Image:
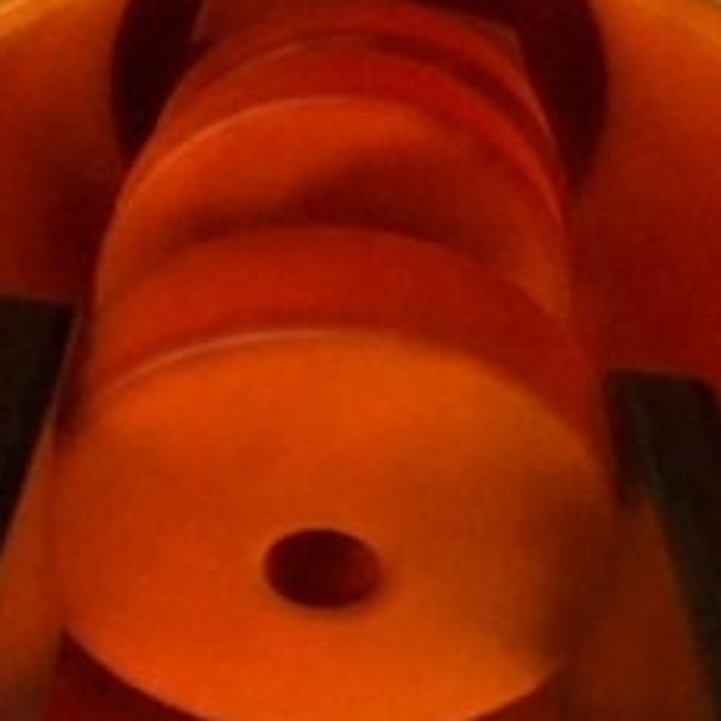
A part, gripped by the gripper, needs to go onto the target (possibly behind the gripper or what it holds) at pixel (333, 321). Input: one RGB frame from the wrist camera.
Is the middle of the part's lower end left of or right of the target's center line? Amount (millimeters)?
0 mm
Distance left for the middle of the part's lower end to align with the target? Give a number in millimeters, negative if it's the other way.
0
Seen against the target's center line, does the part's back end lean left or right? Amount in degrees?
left, 0.8°
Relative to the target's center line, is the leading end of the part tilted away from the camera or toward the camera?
toward
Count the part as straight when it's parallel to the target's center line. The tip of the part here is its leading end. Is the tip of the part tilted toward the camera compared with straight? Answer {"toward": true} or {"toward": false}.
{"toward": true}
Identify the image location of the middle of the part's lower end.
(328, 455)
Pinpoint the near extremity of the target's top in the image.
(344, 91)
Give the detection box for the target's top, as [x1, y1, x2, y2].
[93, 91, 577, 513]
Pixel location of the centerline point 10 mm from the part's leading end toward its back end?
(321, 570)
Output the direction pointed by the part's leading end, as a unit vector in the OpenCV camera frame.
[0.00, -0.59, 0.81]
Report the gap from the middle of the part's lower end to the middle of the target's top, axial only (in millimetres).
17 mm
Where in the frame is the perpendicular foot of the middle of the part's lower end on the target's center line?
(327, 456)
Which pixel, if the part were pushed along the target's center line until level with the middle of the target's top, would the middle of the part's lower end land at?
(333, 321)
